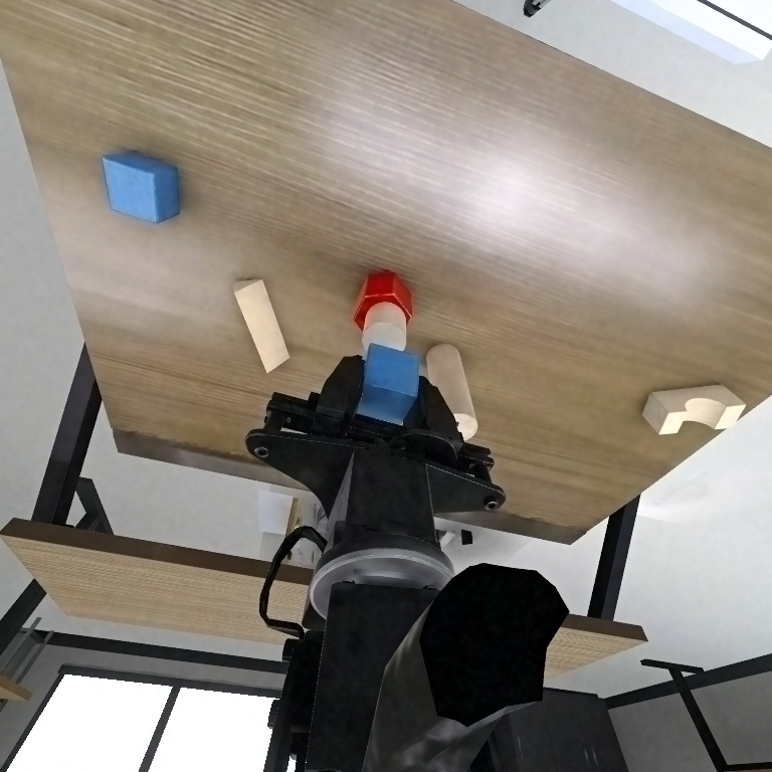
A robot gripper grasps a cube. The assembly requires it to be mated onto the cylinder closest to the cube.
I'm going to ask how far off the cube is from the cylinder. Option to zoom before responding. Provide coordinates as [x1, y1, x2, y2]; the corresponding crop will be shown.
[310, 260, 460, 410]
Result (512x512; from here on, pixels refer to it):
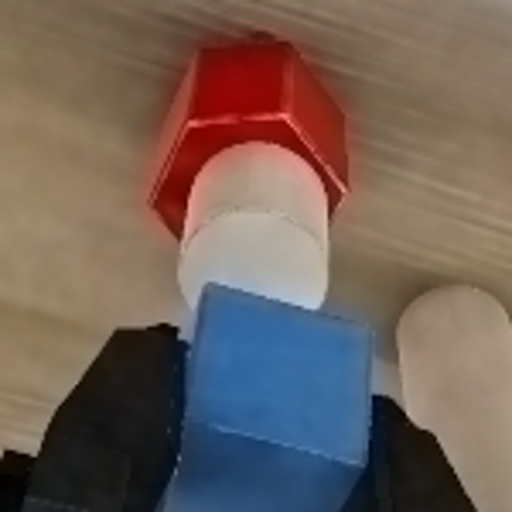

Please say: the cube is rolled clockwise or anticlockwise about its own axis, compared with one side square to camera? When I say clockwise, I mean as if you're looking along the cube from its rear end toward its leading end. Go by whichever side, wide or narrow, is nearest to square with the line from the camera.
Clockwise

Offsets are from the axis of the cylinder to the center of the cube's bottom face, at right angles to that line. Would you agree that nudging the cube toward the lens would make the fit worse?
Yes

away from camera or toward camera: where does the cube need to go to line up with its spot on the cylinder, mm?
away from camera, 5 mm

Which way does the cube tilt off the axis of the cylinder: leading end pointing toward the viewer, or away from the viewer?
Toward

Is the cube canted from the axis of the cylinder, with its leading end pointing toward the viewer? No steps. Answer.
Yes

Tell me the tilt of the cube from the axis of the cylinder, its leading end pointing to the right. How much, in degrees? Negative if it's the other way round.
+3

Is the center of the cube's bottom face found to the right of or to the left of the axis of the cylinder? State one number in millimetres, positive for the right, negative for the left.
+4
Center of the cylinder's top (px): x=252, y=277
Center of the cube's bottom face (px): x=267, y=356
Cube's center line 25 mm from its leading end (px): x=250, y=476
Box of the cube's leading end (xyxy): [167, 276, 377, 427]
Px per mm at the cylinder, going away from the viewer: 4.5
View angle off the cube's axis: 48°
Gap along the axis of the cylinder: 33 mm
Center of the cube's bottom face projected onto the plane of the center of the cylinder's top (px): x=274, y=256
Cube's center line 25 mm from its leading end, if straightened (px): x=261, y=452
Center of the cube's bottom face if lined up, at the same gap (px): x=244, y=379
